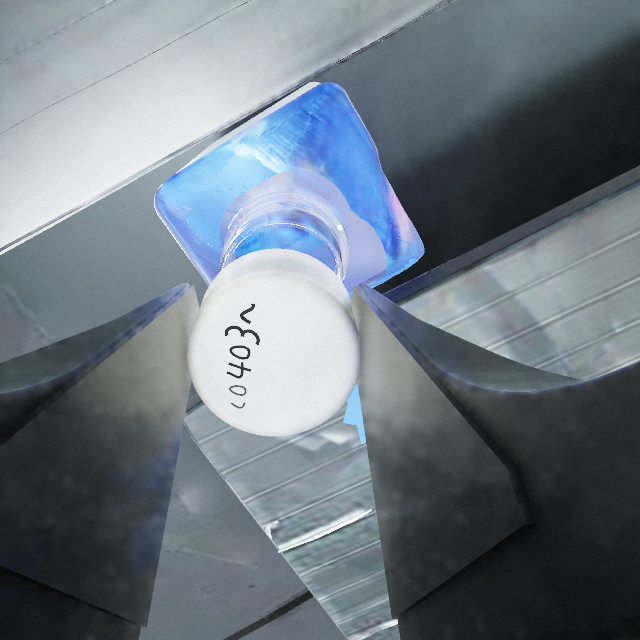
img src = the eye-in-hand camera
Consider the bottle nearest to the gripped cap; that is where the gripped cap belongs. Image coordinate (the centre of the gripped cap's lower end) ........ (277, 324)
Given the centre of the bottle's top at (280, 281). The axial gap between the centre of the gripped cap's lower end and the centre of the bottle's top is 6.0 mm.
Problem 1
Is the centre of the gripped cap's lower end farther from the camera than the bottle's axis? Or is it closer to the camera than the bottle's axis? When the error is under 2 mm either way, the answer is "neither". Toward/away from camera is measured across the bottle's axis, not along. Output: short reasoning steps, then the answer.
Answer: Leading end at (277, 324), bottle at (280, 281)
Gap along the axis ≈ 6.0 mm
Pushed straight on, it lands at (278, 315)
Its miss has a component of 34.1 px farther from the camera
Scale that way ≈ 3.43 px/mm
Offset = 34.1 / 3.43 = 9.9 mm
=> Farther
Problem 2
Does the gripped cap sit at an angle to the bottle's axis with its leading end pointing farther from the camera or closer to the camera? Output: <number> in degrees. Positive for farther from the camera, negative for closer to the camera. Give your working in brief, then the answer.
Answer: If it were straight, the gripped cap would be seen about 25° from end-on
It's seen about 18° from end-on
Its rear end leans 25 - 18 = 7° closer to the camera, so its leading end points farther from the camera
=> 7
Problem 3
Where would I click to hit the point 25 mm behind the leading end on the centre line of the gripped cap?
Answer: (274, 359)
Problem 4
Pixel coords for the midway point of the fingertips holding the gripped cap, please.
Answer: (270, 296)
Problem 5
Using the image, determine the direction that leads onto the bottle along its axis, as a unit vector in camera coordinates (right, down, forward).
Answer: [-0.04, -0.41, 0.91]
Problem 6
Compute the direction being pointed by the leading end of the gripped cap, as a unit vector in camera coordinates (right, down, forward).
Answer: [-0.05, -0.30, 0.95]
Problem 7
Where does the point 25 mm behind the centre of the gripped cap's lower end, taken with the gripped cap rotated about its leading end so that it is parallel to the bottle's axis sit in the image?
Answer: (274, 371)
